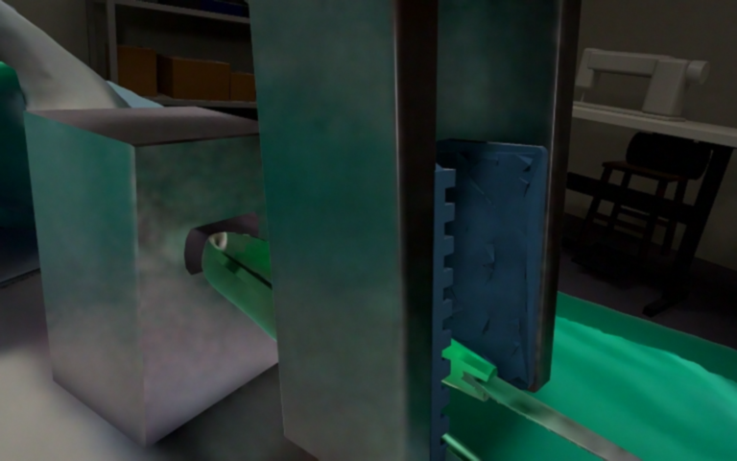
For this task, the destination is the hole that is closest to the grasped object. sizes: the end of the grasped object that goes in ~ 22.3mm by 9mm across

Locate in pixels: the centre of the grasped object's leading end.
[220, 247]
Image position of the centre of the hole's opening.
[224, 242]
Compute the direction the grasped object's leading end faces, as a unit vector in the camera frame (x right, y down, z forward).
[-0.69, -0.30, 0.66]
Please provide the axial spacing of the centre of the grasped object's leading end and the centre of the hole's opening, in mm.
2.3 mm
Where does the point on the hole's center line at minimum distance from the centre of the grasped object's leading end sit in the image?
[230, 244]
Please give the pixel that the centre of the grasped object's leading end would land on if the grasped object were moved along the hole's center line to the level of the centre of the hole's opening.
[213, 244]
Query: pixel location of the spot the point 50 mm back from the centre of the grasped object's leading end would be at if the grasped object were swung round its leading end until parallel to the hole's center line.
[384, 315]
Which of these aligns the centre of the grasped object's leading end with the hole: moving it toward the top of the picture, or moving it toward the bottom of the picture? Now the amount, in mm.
Up, 1.7 mm
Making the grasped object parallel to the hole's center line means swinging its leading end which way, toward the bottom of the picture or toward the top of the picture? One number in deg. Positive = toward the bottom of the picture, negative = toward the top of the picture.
6
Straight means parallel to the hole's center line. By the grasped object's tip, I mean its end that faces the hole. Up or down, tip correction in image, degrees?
Down 6°
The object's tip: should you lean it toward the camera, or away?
toward
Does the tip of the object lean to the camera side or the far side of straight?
It leans to the far side, by 13°.
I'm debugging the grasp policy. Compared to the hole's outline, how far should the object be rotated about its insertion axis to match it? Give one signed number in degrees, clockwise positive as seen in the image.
-8°
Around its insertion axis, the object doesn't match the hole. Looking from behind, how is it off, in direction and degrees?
Clockwise by 8°
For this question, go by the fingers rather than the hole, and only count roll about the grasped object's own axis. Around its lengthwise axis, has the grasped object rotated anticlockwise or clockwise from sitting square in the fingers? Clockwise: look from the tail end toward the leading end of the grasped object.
Clockwise
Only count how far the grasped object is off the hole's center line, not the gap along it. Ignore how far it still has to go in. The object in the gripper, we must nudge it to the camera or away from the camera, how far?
Away from the camera, 3.1 mm.
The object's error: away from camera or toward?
Toward the camera.
